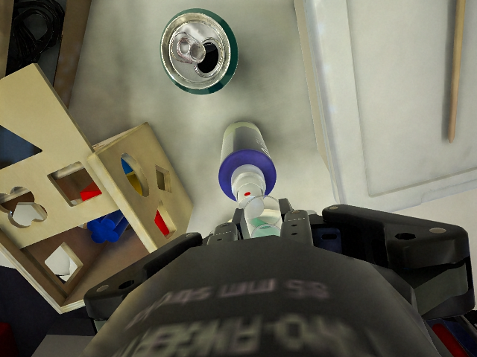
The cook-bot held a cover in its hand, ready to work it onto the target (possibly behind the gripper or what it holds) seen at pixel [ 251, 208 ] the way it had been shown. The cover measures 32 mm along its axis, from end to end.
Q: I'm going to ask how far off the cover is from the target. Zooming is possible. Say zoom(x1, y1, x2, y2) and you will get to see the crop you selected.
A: zoom(210, 160, 310, 260)
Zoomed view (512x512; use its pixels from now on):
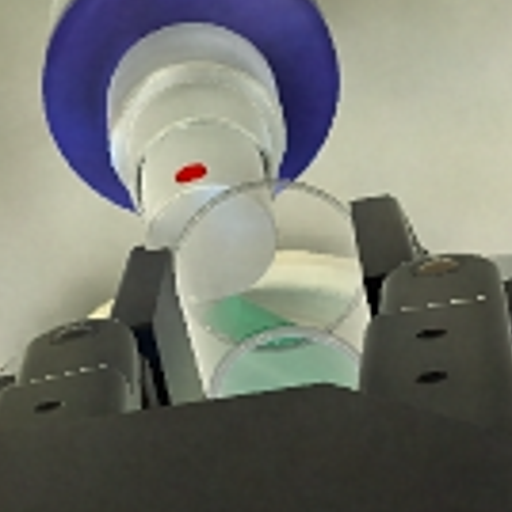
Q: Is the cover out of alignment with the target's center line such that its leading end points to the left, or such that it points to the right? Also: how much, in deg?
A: 1.5° right
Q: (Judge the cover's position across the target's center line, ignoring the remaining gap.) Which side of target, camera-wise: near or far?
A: Far.
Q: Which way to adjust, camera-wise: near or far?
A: Near.
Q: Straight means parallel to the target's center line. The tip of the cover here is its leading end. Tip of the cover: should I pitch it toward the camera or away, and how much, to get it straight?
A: Toward, 1.8°
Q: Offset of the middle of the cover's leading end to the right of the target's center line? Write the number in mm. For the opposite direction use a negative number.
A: 7
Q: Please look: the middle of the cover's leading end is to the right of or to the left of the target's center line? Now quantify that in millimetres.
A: 7 mm right
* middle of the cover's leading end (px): (271, 266)
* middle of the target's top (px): (212, 245)
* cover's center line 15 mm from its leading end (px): (280, 324)
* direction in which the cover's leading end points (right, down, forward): [0.01, -0.36, 0.93]
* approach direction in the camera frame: [-0.02, -0.39, 0.92]
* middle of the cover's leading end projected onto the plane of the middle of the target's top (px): (270, 263)
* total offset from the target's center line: 8 mm
